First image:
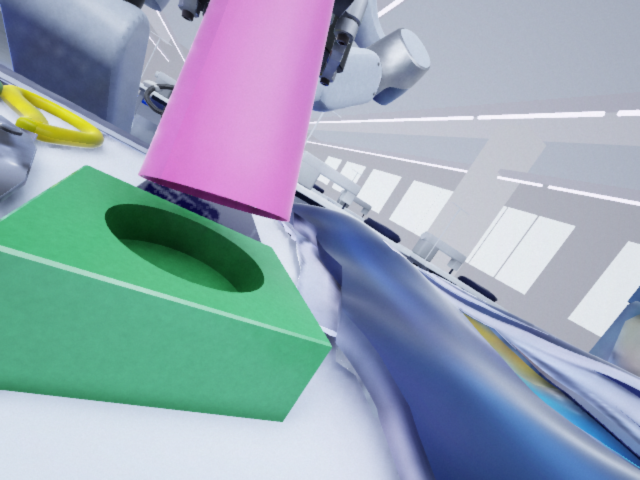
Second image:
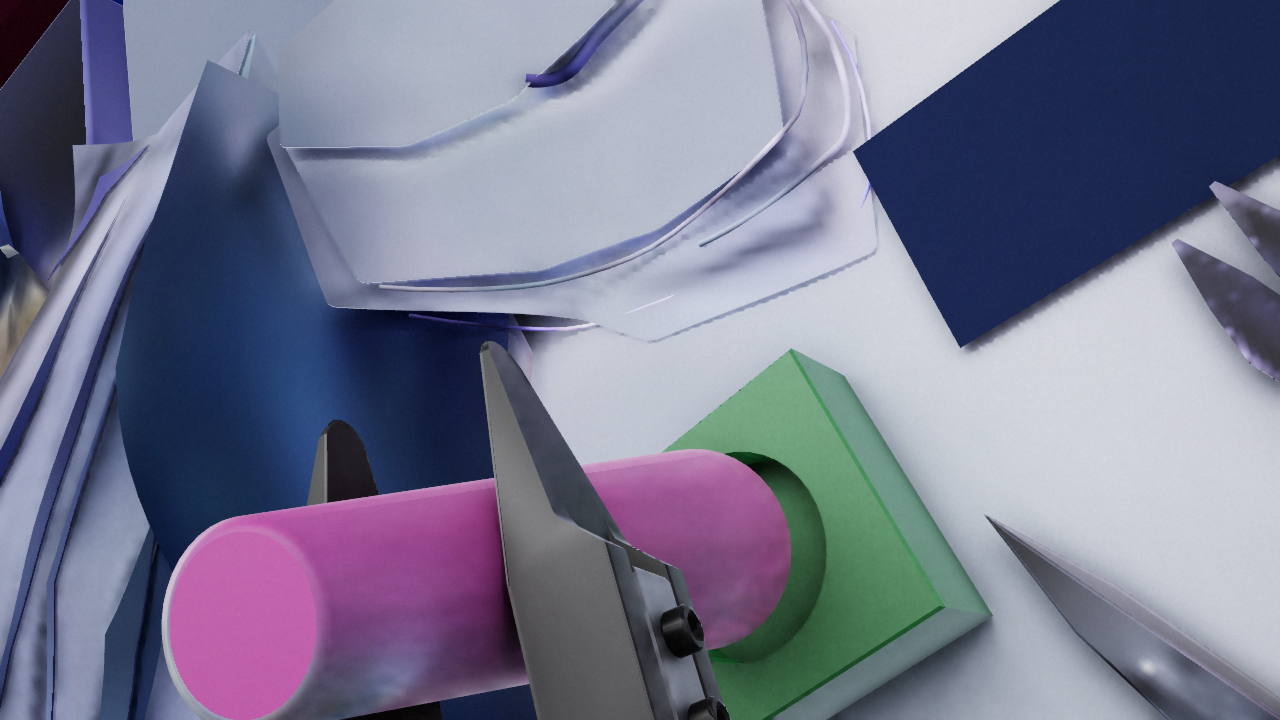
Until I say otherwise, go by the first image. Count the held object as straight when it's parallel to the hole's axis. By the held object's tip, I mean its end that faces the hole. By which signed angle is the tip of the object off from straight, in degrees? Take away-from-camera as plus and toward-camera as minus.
-14.6°
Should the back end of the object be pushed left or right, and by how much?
Right, 11.8°
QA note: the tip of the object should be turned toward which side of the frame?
Left
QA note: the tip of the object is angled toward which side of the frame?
Right
